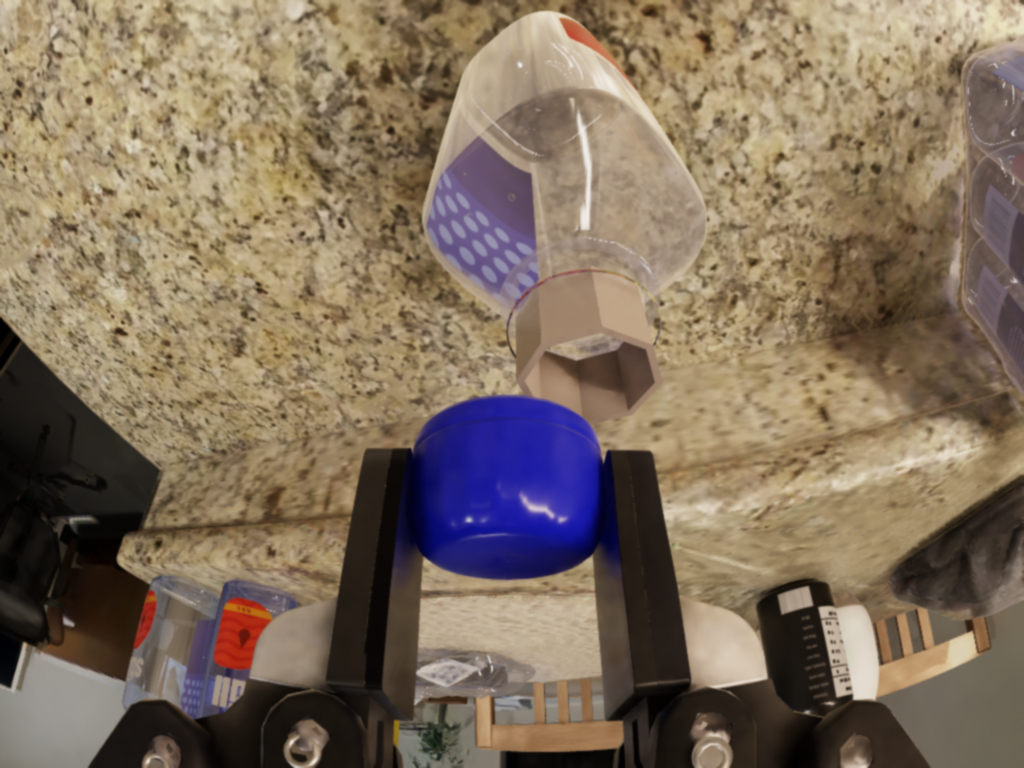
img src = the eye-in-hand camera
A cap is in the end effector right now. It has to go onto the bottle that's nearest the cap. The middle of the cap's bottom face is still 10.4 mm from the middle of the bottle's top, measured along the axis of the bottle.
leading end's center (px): (506, 444)
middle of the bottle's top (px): (591, 381)
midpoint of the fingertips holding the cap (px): (506, 487)
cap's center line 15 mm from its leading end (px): (507, 526)
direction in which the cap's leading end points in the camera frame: [-0.01, -0.80, 0.60]
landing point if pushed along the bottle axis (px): (507, 397)
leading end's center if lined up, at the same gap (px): (597, 428)
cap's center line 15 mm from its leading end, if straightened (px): (506, 523)

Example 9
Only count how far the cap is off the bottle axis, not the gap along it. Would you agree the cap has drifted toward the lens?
No

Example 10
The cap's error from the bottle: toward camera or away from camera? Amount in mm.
Away from camera, 3.1 mm.

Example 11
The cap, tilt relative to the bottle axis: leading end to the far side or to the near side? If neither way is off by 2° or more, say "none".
near side
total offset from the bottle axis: 15.6 mm
